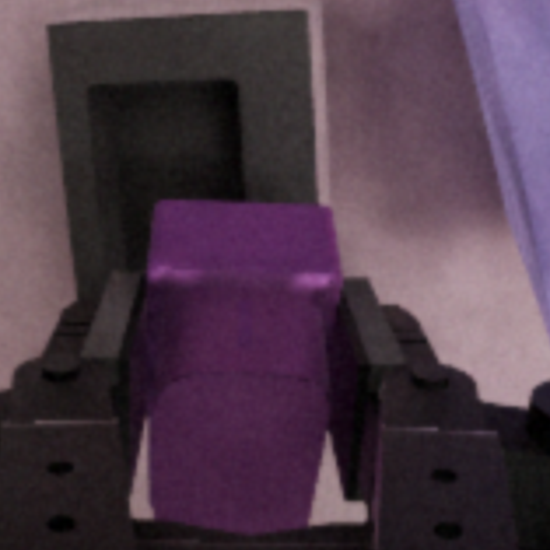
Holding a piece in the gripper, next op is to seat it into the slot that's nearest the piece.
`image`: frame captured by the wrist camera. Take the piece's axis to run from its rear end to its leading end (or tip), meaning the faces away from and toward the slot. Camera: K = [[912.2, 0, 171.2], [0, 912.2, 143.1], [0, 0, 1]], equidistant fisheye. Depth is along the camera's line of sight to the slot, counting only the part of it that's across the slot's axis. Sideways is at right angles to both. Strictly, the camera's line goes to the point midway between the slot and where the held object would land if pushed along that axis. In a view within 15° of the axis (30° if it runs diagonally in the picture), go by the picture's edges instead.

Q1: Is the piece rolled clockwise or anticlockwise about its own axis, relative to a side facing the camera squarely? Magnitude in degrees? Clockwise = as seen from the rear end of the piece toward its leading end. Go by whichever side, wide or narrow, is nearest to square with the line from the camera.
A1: 3° clockwise
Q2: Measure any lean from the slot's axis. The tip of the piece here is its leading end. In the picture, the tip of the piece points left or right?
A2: left
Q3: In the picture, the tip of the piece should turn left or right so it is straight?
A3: right
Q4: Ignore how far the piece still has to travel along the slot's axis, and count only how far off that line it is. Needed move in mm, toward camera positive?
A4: 4.4 mm
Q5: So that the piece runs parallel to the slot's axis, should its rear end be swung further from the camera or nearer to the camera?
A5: Nearer
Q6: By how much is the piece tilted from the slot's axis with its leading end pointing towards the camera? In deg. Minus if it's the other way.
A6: 12
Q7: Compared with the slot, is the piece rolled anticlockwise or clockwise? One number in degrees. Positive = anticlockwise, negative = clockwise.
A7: -8
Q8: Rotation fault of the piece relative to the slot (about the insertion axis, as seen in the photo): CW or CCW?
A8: CW
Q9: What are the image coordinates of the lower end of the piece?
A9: (234,339)
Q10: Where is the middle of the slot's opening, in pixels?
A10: (172,234)
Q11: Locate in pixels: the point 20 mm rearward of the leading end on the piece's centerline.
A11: (234,419)
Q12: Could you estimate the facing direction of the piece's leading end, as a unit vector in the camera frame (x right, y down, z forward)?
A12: [0.05, -0.52, 0.85]
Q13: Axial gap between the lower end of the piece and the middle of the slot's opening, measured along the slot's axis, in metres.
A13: 0.0206 m
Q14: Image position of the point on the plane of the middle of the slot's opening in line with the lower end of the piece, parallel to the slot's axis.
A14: (250,295)
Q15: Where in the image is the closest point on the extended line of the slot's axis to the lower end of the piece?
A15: (147,272)
